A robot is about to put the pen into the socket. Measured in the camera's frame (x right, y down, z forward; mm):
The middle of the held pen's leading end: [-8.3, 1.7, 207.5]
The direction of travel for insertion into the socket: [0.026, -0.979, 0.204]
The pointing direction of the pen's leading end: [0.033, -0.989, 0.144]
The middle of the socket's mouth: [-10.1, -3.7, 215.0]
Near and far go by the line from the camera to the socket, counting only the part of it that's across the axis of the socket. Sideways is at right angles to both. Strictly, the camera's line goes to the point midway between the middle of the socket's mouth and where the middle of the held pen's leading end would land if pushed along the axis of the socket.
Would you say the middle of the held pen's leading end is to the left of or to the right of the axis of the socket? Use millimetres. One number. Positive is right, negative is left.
+1.6

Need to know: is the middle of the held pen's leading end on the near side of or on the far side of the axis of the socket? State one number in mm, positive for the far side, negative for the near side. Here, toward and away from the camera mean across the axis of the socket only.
-6.3

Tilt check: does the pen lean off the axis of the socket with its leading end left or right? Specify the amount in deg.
0 degrees

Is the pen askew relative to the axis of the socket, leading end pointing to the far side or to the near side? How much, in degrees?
4 degrees to the near side
